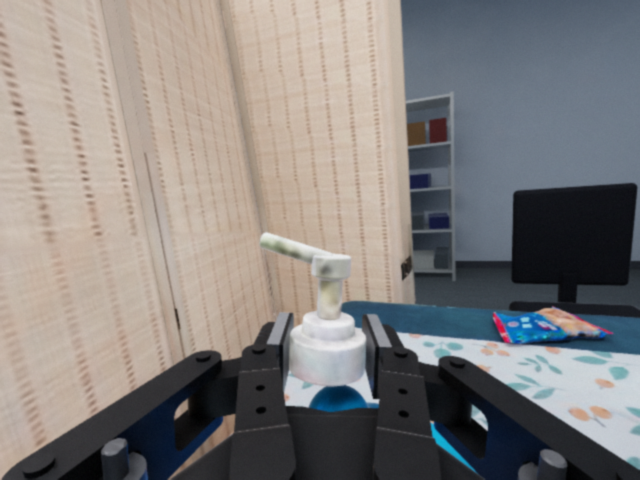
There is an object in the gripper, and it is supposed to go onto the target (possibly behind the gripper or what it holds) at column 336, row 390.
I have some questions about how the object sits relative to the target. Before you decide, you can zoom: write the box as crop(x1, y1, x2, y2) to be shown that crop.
crop(240, 270, 420, 450)
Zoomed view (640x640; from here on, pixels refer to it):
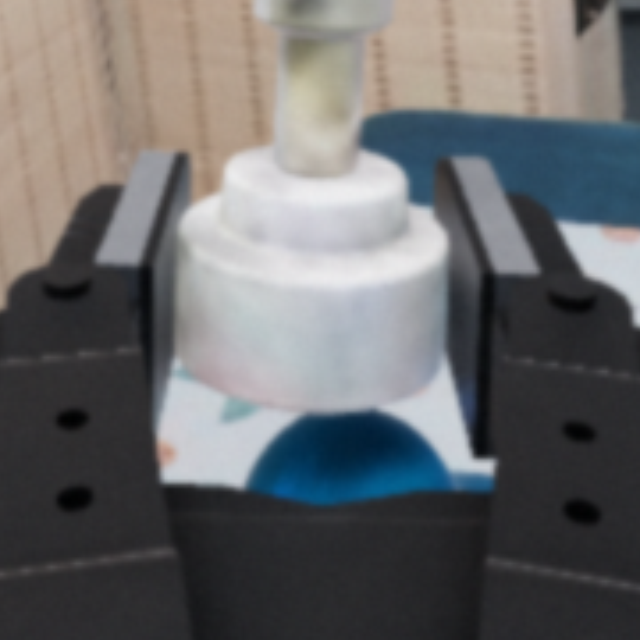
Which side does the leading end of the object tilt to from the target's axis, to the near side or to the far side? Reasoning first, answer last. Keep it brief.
If it were straight, the object would be seen about 58° from end-on
It's seen about 65° from end-on
Its upper end leans 65 - 58 = 7° to the far side, so its leading end points to the near side
So: Near side
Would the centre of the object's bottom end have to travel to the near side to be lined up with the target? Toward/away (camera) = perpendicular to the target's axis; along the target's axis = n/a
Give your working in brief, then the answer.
Leading end at [307, 345], target at [342, 429]
Gap along the axis ≈ 8.6 mm
Pushed straight on, it lands at [312, 403]
Its miss has a component of 28.2 px to the far side
Scale that way ≈ 4.87 px/mm
Offset = 28.2 / 4.87 = 5.8 mm
So: Yes
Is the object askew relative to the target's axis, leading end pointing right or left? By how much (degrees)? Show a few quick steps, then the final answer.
Leading end at [307, 345]
30 mm back along its center line: [318, 123]
If it were straight, that would be at [287, 133]
The difference has a component of 31.2 px right
At about 7.71 px/mm, that's 31.2 / 7.71 = 4.0 mm
Its upper end leans asin(4.0 / 30) = 8° that way, so its leading end points left
So: Left, 8°
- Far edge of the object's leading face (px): [302, 289]
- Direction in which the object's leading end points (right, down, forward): [-0.05, 1.00, 0.06]
